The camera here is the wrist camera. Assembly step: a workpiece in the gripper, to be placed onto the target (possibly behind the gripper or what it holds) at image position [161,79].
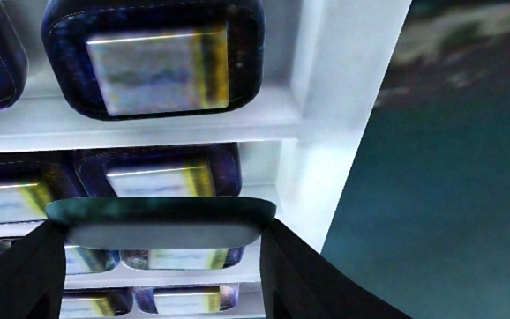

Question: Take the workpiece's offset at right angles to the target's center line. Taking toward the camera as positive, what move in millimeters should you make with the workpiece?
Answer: 19 mm

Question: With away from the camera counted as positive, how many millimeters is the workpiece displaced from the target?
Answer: 19 mm

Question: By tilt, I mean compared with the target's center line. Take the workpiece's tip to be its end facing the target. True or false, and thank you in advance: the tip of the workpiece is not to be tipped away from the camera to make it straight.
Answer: False

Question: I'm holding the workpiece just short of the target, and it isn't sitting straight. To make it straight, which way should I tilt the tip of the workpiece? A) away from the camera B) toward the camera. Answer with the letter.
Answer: A

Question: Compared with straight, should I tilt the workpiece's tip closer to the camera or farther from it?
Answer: Farther from the camera.
